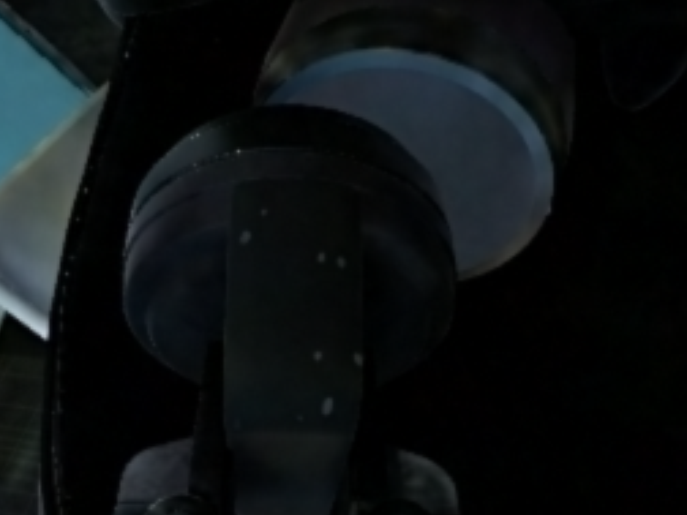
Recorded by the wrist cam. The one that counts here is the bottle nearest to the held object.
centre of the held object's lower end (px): (290, 215)
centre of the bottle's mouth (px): (390, 188)
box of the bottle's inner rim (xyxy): [260, 66, 536, 277]
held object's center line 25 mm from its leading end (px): (289, 295)
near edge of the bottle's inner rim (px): (436, 72)
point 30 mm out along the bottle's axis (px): (368, 277)
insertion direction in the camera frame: [0.26, -0.78, 0.57]
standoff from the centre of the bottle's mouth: 1.2 cm
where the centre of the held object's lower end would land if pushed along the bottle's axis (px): (302, 182)
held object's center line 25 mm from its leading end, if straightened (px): (263, 291)
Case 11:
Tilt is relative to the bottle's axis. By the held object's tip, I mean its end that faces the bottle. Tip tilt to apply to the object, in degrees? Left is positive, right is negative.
-14°
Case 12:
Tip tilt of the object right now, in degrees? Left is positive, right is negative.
+14°
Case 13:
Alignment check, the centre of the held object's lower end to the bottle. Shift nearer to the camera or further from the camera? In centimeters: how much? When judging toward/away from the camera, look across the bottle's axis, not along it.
0.7 cm nearer
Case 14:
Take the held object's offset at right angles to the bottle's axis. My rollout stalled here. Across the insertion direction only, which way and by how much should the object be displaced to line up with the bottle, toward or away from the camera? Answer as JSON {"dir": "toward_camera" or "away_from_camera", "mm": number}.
{"dir": "toward_camera", "mm": 7}
